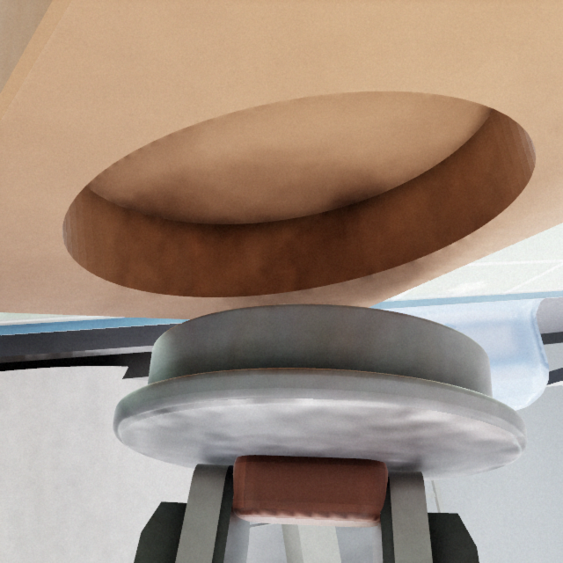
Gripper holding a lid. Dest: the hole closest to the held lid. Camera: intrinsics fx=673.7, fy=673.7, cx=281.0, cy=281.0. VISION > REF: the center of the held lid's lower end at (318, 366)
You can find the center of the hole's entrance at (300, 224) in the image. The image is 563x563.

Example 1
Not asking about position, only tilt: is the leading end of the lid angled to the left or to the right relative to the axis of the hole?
right

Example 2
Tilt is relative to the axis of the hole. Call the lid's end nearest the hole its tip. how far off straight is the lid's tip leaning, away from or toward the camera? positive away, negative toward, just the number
+8°

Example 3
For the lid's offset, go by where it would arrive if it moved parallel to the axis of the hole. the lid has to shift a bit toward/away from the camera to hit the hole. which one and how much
toward, 22 mm

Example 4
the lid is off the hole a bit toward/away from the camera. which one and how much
away, 22 mm

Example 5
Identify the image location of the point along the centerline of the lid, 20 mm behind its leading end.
(314, 498)

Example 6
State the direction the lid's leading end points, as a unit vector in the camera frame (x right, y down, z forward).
[0.05, -0.91, 0.42]

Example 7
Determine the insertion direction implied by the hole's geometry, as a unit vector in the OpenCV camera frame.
[-0.16, -0.94, 0.30]

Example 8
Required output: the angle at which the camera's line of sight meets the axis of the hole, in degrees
68°

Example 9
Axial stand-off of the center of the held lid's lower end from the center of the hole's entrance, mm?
15 mm

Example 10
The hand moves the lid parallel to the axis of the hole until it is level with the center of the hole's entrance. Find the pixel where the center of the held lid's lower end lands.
(302, 275)
